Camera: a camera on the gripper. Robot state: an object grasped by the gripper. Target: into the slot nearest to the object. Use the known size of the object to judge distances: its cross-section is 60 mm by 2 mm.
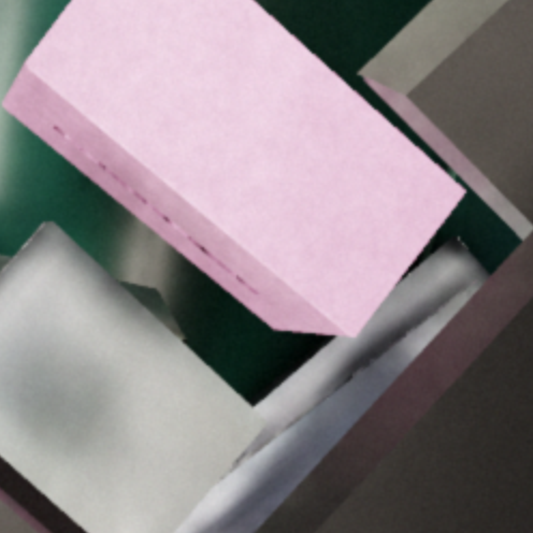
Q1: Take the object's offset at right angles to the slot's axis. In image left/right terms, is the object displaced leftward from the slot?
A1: No

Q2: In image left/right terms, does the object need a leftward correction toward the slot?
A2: Yes
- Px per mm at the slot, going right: 4.4
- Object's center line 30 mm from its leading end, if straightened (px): [67, 444]
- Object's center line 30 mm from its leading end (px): [60, 438]

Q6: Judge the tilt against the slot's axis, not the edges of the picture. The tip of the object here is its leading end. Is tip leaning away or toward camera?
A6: away
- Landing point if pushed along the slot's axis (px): [234, 223]
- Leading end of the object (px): [159, 322]

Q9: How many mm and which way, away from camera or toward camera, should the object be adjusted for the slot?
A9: 27 mm away from the camera.

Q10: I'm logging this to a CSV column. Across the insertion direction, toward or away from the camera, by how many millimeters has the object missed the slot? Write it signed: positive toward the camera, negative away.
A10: 27
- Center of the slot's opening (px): [157, 212]

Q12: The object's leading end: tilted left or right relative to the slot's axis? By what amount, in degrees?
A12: Right, 4°

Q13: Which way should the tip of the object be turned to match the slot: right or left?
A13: Left
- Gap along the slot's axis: 24 mm
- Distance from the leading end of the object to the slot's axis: 31 mm
